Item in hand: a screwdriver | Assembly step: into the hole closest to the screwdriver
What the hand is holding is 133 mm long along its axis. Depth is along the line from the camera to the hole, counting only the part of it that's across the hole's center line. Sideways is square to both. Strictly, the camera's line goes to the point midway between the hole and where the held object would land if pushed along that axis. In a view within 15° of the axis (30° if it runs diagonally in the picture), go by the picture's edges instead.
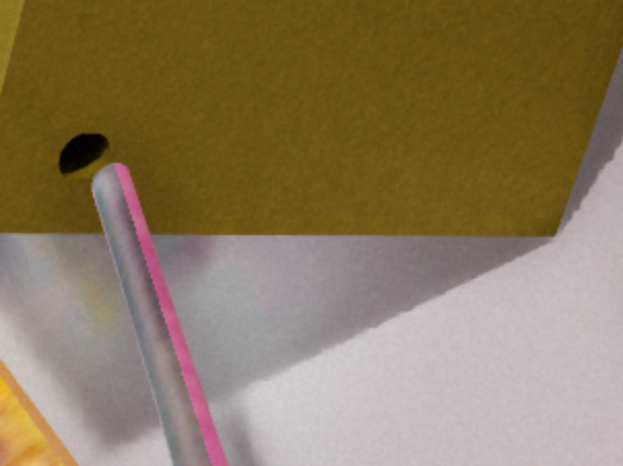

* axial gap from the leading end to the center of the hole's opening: 5 mm
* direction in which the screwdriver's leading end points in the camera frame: [-0.18, -0.49, 0.85]
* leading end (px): [110, 179]

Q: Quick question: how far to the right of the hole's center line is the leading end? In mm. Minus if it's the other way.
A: 0
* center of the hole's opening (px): [84, 156]
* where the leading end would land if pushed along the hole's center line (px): [86, 153]

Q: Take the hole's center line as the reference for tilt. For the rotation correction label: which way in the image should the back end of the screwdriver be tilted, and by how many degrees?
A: Right, 13°
